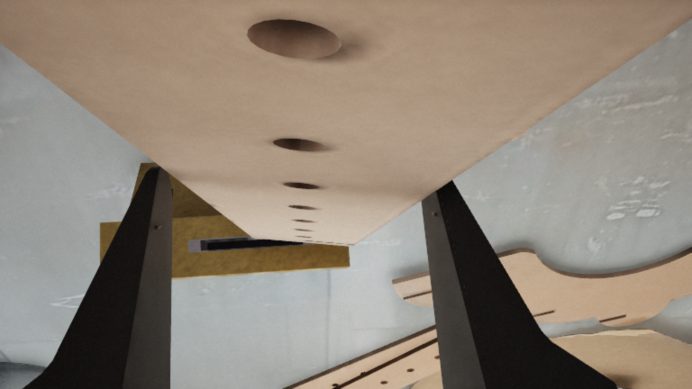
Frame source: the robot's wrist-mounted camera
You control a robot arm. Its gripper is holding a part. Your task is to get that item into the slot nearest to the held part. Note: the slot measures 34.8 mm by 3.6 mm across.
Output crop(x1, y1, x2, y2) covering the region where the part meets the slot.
crop(190, 20, 550, 380)
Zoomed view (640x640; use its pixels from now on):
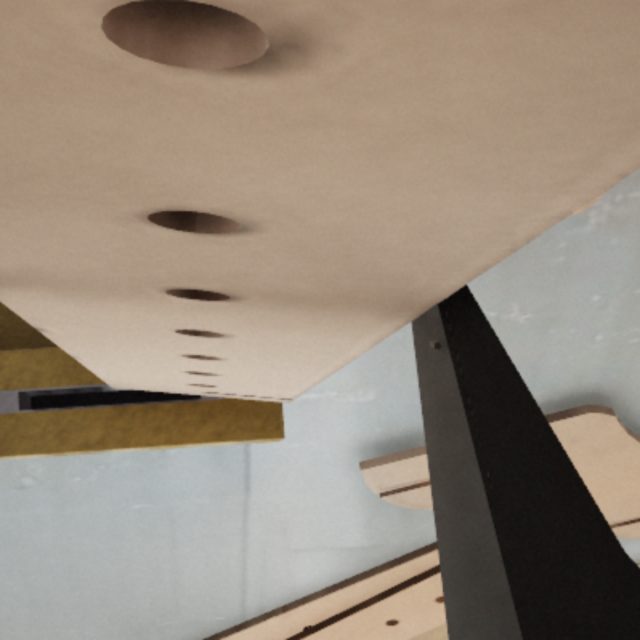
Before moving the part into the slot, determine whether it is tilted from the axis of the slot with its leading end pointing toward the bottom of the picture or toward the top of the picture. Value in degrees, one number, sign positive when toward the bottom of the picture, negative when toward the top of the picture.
0
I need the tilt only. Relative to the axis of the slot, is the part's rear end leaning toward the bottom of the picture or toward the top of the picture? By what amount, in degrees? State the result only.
0 degrees
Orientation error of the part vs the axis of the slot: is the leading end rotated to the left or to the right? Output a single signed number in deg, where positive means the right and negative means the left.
-1
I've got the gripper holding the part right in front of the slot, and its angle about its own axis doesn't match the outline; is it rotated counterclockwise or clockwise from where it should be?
It's rotated 9° clockwise from where it should be.
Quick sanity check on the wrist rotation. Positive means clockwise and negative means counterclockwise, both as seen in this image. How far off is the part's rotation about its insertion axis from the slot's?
9°
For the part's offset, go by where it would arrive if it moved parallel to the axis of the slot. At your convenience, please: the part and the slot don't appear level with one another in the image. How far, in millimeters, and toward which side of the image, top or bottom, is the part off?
Toward the top, 1 mm
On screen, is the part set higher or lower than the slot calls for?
higher
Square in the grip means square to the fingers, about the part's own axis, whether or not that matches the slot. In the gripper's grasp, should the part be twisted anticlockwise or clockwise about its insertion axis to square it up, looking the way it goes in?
Anticlockwise
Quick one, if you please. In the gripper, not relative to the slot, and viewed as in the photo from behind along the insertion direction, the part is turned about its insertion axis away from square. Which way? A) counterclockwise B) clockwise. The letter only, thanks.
B
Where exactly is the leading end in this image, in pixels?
(202, 387)
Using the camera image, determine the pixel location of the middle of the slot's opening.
(109, 395)
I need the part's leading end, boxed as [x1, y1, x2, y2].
[112, 372, 291, 403]
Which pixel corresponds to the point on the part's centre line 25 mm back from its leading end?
(201, 377)
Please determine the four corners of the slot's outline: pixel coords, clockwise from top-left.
(18, 391), (200, 380), (201, 398), (18, 410)
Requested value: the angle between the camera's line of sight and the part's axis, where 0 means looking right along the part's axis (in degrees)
4
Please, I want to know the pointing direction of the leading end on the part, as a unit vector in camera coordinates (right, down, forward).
[-0.07, 0.14, 0.99]
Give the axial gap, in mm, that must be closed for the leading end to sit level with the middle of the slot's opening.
Hard to tell when looking along the axis: roughly 0 to 4 mm. A look from the side would help.
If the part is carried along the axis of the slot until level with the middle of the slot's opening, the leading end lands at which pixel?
(202, 388)
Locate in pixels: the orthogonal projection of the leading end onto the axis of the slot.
(109, 395)
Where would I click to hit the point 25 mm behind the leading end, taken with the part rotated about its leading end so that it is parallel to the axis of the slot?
(198, 376)
